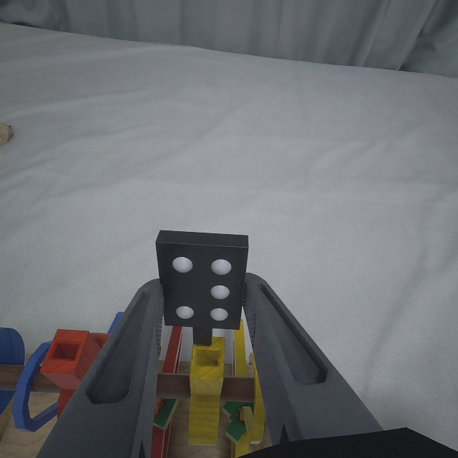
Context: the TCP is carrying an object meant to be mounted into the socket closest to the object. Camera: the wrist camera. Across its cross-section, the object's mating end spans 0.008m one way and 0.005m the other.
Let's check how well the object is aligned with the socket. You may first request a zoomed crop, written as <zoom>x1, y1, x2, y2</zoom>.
<zoom>140, 290, 240, 390</zoom>
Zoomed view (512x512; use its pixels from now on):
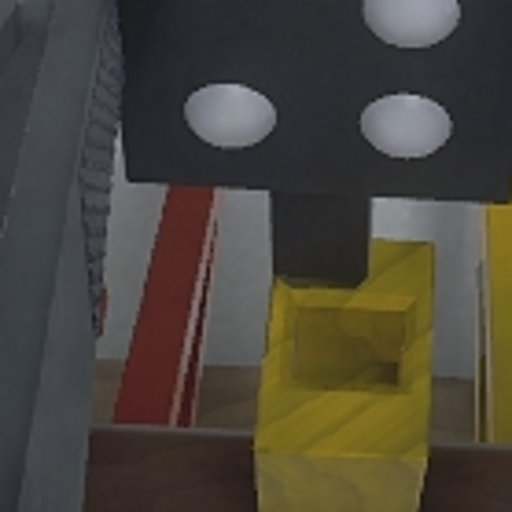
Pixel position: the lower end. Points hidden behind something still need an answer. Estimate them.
[322, 273]
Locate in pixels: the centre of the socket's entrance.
[348, 341]
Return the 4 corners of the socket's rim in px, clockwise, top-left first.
[293, 295], [410, 302], [406, 387], [284, 381]
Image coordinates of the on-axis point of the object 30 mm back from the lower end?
[323, 28]
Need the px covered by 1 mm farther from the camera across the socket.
12.2
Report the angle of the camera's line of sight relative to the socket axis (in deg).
19°
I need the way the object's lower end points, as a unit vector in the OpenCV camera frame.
[-0.05, 0.82, 0.57]
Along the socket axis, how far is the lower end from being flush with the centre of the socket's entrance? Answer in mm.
2.4 mm
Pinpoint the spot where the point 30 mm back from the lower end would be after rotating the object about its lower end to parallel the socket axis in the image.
[325, 112]
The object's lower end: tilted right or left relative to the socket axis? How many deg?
Right, 1°
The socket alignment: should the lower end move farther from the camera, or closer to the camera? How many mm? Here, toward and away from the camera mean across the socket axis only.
Closer, 4.8 mm
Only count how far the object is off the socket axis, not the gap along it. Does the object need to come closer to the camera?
Yes.
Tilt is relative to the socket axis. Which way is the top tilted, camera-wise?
Away from the camera.
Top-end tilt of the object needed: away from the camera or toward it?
The top end needs tilting 14° toward the camera.
